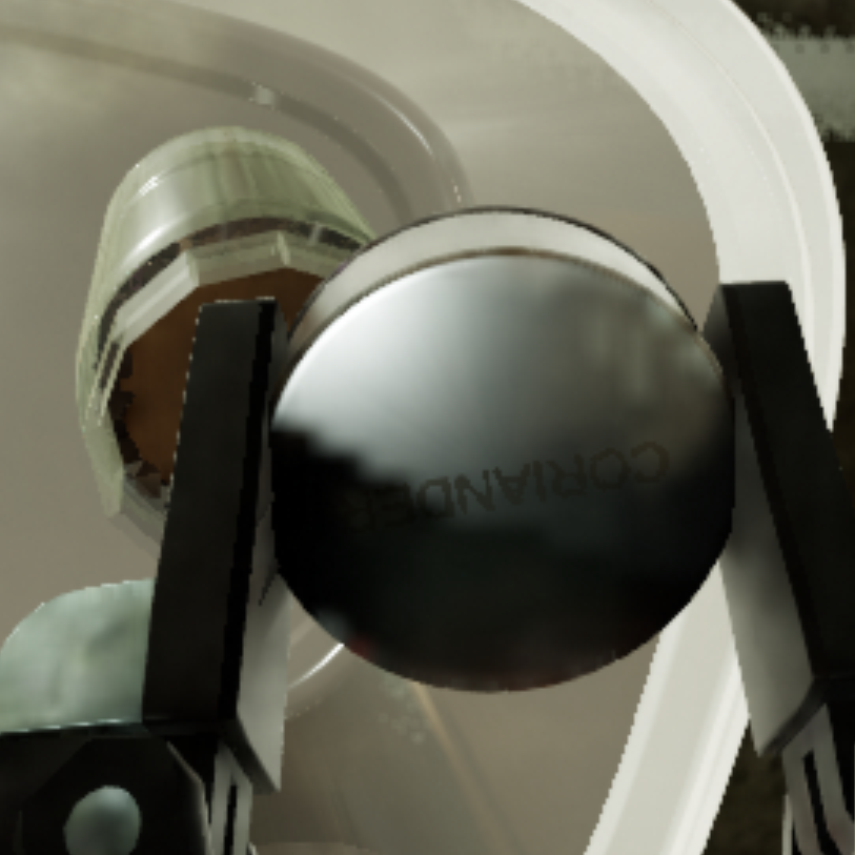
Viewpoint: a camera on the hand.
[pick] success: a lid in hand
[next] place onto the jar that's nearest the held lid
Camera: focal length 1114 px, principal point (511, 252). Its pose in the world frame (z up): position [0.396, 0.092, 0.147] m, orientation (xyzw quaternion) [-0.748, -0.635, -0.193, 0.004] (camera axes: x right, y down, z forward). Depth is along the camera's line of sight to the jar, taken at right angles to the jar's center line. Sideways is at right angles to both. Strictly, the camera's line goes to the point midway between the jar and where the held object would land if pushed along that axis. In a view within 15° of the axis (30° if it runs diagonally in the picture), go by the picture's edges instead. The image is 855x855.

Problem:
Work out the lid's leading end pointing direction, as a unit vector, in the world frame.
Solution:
[0.02, 0.23, -0.97]

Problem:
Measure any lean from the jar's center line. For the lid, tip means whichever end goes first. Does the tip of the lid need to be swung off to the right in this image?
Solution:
No.

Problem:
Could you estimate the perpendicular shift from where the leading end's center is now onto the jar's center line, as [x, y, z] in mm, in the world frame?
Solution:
[-0.2, -20.8, 0.0]

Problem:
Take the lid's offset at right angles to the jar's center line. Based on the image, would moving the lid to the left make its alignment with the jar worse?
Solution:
No
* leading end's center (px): (493, 419)
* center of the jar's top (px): (277, 429)
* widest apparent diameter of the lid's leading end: 444 px
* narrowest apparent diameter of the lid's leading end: 409 px
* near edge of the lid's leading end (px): (406, 220)
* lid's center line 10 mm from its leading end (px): (499, 463)
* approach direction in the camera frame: [-0.29, -0.24, 0.93]
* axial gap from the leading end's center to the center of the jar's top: 0.0096 m
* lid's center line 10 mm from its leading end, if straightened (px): (523, 460)
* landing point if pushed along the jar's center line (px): (469, 386)
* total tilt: 13°
